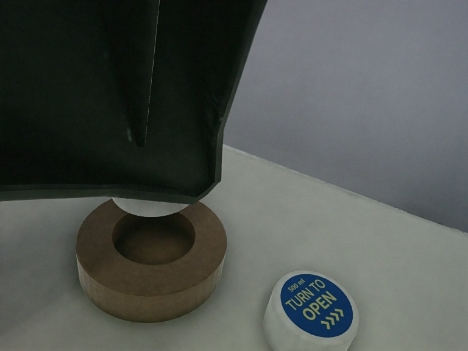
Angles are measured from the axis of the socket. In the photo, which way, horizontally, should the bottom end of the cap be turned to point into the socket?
Left
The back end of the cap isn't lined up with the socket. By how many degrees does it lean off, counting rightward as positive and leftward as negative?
-5°
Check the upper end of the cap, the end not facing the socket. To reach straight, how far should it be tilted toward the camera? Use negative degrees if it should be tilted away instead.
-4°
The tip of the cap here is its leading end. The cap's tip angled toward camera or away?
away
